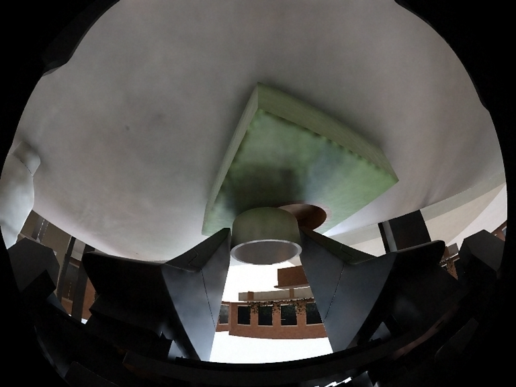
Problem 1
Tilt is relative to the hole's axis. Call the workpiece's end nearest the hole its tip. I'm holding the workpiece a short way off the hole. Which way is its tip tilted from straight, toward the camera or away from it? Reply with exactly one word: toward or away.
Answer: away

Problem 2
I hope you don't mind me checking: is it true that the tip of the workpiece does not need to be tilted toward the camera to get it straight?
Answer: No

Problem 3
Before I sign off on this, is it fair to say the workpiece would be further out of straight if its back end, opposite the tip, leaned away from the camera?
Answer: No

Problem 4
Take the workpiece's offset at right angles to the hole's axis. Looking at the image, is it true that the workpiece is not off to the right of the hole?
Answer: Yes

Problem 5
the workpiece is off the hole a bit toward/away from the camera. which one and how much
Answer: toward, 3.3 mm

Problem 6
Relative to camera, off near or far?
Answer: Near
